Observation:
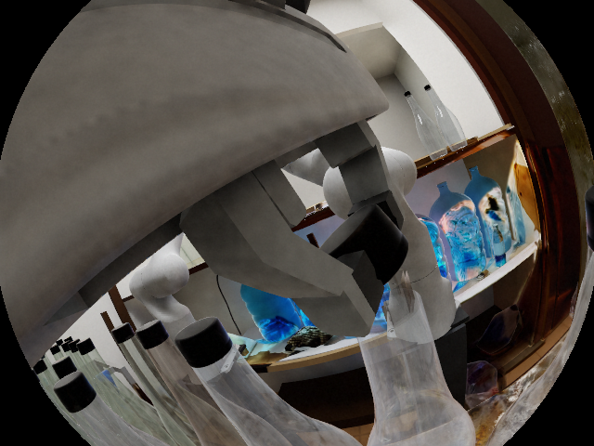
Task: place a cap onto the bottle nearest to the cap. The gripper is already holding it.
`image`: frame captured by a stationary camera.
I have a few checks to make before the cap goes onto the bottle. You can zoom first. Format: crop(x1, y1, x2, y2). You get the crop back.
crop(300, 180, 460, 340)
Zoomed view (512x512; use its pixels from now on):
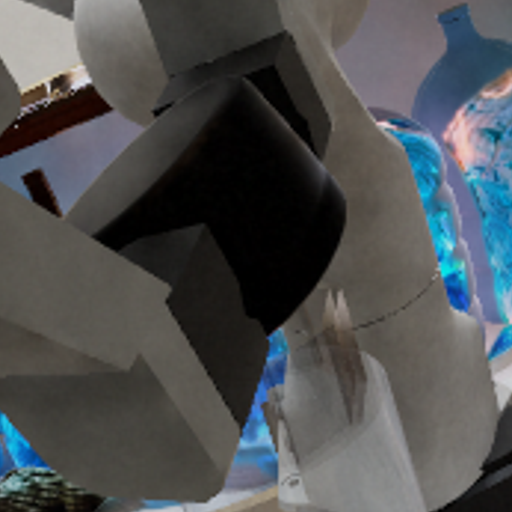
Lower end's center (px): x=240, y=277
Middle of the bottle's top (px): x=245, y=326
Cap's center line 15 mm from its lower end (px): x=151, y=183
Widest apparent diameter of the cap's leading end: 271 px
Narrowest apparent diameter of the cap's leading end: 108 px
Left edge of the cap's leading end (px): x=140, y=359
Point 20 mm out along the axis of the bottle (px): x=186, y=172
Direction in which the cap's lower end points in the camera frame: [0.71, 0.71, 0.00]
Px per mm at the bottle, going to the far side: 3.4
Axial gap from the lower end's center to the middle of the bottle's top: 7.1 mm
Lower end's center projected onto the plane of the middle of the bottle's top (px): x=259, y=332
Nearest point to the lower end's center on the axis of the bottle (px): x=226, y=273
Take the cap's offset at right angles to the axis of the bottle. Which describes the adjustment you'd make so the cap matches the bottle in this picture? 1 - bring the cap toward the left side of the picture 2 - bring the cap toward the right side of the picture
1
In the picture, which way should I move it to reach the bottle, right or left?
left
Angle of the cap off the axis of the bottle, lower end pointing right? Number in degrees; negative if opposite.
20
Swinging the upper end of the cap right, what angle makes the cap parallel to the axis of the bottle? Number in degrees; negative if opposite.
20
